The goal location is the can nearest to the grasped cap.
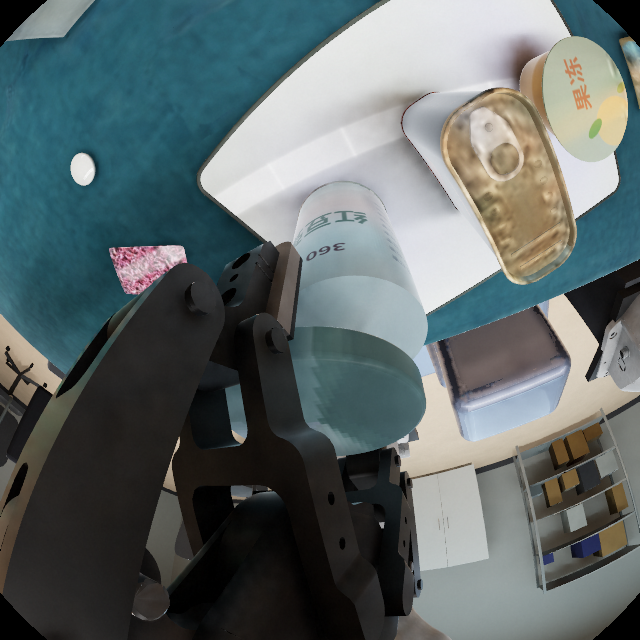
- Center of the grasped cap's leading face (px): [319, 396]
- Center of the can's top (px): [351, 339]
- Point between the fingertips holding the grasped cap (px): [322, 329]
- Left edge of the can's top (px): [274, 340]
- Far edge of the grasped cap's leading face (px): [324, 435]
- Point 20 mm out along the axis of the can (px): [353, 378]
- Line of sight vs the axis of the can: 47°
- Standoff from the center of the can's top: 32.2 mm
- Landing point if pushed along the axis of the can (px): [322, 327]

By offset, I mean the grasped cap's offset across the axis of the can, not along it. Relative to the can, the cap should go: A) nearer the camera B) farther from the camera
B

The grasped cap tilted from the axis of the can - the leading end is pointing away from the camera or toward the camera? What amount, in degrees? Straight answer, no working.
1° toward

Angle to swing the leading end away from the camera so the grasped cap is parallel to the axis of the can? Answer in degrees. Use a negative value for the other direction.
1

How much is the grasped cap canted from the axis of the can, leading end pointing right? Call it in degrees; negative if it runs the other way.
0

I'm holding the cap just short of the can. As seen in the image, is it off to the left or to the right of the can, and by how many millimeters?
To the left, 12.0 mm
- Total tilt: 1°
